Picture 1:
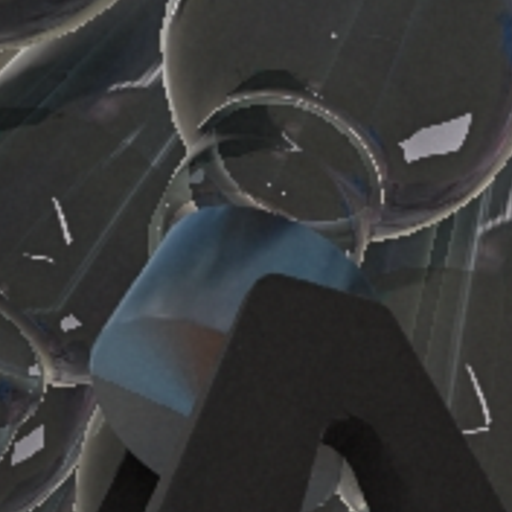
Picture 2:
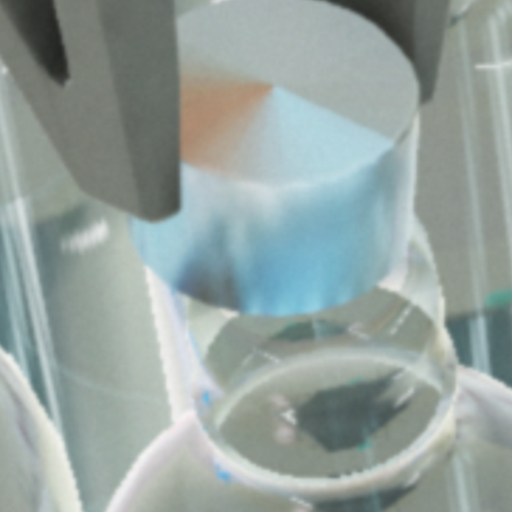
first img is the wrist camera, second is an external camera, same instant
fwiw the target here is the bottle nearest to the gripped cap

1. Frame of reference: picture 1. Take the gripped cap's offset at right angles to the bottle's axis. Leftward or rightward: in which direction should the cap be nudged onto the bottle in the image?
Leftward
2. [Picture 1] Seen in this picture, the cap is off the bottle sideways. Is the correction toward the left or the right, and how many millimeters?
Toward the left, 4 mm
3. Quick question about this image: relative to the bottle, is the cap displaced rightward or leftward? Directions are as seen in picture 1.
It's displaced rightward.
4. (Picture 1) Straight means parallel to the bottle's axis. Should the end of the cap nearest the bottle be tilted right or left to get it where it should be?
left
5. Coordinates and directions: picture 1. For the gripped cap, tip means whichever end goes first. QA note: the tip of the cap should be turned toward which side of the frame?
Left
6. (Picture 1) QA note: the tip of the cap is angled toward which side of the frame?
Right
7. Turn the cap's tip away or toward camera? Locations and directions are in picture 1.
away
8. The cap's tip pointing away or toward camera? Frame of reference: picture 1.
toward
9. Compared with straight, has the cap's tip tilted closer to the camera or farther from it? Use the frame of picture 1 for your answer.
Closer to the camera.
